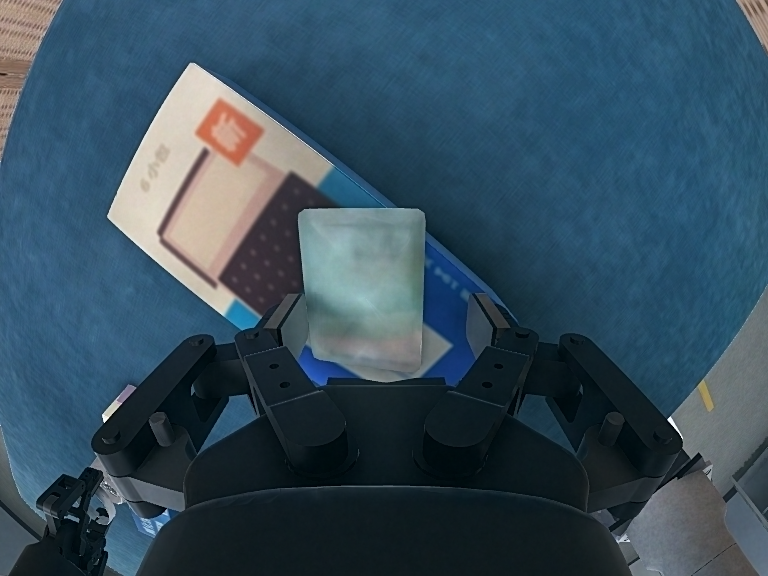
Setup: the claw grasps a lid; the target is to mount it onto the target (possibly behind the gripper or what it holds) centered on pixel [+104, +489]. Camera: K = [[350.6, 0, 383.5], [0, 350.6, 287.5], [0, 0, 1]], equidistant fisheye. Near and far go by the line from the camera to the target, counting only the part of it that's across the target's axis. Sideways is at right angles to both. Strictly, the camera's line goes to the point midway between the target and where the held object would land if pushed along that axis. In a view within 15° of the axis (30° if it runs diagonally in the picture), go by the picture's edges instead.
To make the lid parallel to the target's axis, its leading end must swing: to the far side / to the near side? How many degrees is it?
9° to the near side

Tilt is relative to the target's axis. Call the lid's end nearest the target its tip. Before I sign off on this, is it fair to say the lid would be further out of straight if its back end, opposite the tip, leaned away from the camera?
No

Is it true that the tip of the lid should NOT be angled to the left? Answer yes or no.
no

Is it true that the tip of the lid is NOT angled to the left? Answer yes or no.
yes

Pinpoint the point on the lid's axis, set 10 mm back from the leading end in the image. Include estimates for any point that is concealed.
[91, 502]

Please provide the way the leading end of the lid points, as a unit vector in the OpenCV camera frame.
[0.01, -0.12, 0.99]

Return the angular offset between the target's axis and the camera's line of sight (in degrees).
69

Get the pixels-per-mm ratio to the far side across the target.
0.3

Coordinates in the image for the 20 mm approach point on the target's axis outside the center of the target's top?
[96, 502]

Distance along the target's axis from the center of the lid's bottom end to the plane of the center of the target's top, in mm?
14.8 mm

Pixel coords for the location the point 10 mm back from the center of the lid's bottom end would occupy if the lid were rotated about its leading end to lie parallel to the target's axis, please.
[92, 503]

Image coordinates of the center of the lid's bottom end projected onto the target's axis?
[98, 498]

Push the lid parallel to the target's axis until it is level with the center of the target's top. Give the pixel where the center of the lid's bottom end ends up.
[102, 488]
